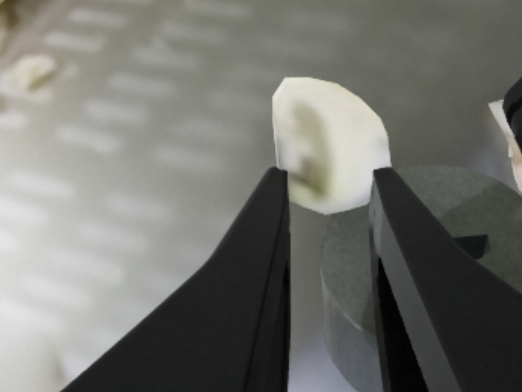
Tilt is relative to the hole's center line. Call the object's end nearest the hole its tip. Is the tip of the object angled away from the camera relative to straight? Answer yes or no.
yes

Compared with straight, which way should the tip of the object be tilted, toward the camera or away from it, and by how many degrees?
Toward the camera, 3°

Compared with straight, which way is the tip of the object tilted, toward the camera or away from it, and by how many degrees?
Away from the camera, 3°

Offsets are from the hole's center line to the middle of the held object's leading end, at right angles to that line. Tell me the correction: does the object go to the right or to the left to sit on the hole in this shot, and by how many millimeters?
To the right, 18.2 millimeters

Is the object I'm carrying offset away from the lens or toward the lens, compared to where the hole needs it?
It's offset toward the lens.

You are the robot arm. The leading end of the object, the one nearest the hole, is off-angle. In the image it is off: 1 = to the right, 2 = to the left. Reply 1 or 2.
1

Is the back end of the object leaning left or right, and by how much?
Left, 7°
